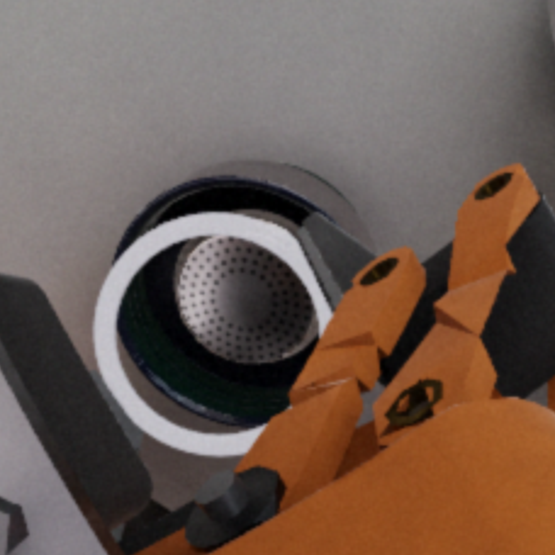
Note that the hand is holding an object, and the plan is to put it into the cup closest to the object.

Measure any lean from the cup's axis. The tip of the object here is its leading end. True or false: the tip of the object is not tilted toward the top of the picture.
True
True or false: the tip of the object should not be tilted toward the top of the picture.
False
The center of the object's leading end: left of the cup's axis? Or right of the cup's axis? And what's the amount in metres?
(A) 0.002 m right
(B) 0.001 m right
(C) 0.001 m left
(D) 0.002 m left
D
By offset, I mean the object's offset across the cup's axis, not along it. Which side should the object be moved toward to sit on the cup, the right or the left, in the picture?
right
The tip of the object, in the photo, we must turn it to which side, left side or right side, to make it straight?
right
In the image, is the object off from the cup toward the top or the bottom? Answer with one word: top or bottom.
bottom
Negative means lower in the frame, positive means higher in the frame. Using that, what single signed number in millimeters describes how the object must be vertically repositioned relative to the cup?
+3 mm
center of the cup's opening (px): (236, 311)
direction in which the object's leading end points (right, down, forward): [0.13, 0.10, 0.99]
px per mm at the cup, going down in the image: 3.7
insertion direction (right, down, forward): [0.29, -0.17, 0.94]
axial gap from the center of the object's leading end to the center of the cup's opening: 0.010 m
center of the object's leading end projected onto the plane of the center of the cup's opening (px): (227, 320)
